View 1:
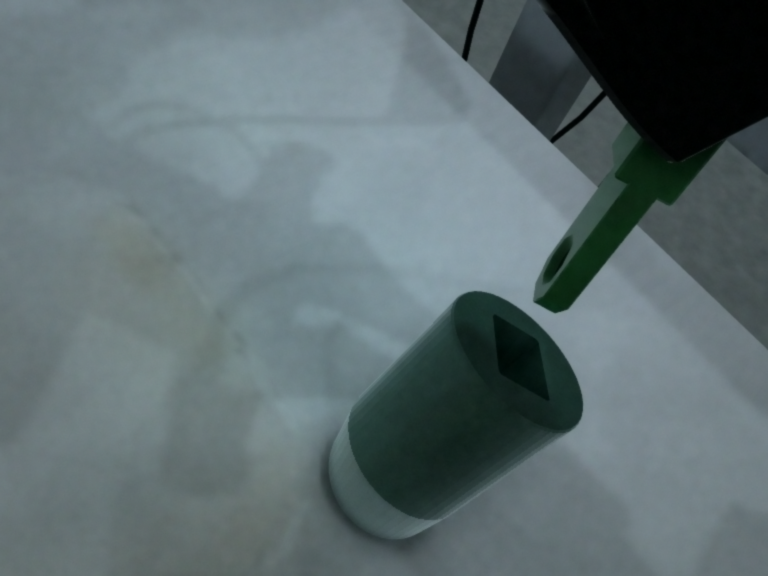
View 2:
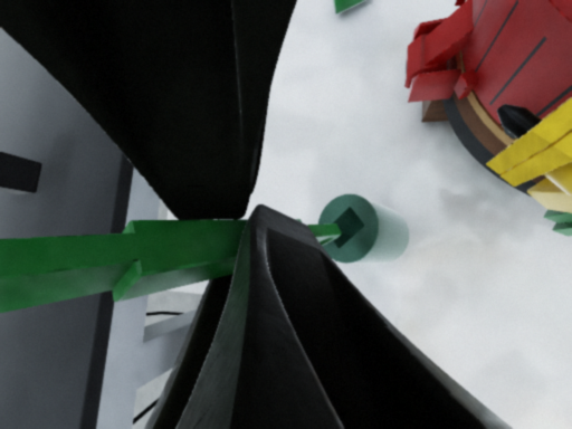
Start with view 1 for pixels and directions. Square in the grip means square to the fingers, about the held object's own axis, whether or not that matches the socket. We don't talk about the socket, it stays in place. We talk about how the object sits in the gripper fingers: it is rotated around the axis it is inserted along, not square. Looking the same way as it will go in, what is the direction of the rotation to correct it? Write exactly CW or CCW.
CCW
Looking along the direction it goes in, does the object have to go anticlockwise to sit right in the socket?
Yes
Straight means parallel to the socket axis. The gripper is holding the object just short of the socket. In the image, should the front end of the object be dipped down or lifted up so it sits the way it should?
up
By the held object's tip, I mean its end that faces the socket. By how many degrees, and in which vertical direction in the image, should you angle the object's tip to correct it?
9° up
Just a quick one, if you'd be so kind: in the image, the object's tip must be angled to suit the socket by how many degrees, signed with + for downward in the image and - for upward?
-9°
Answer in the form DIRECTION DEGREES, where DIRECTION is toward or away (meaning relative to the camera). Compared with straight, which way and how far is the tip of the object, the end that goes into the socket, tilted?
away 7
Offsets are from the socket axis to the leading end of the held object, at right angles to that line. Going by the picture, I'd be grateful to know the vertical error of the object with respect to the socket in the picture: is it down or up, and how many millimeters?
Up, 6.1 mm
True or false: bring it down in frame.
True
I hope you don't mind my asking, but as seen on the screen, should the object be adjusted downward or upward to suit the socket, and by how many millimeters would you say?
Downward, 6.1 mm
